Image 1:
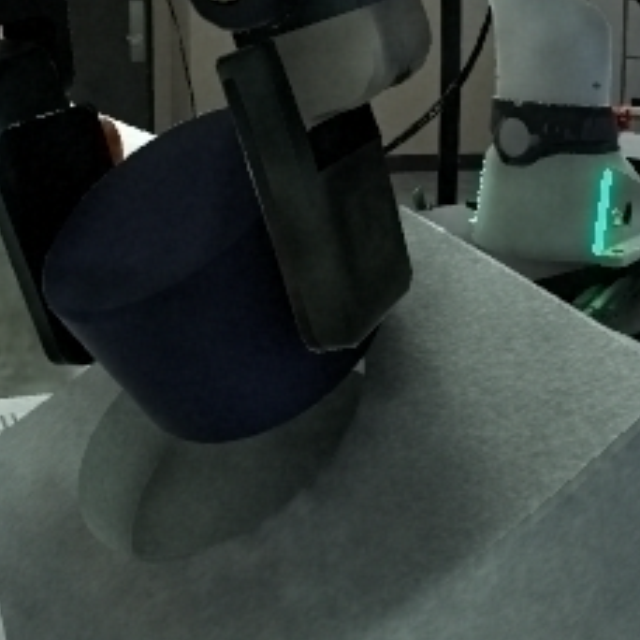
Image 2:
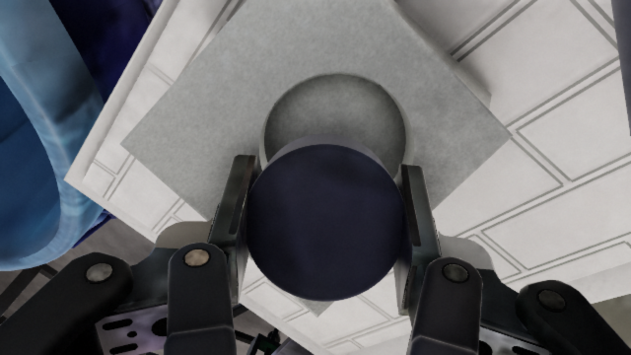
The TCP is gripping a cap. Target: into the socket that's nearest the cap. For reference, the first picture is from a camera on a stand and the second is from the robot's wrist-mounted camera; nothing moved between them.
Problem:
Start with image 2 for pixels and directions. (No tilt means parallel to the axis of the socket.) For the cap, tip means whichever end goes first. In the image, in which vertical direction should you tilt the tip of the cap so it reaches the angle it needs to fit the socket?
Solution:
Up

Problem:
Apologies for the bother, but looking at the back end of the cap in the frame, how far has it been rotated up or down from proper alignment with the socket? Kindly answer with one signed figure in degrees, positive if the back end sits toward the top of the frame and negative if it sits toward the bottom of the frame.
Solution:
+3°

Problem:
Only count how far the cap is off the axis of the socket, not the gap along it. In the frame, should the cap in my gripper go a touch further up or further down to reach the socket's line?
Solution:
up

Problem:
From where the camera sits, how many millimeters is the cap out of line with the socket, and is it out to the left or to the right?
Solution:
3.5 mm, to the left

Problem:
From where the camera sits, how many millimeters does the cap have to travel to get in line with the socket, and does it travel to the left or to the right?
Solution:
3.5 mm, to the right

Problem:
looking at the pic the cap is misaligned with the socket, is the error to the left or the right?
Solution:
to the left
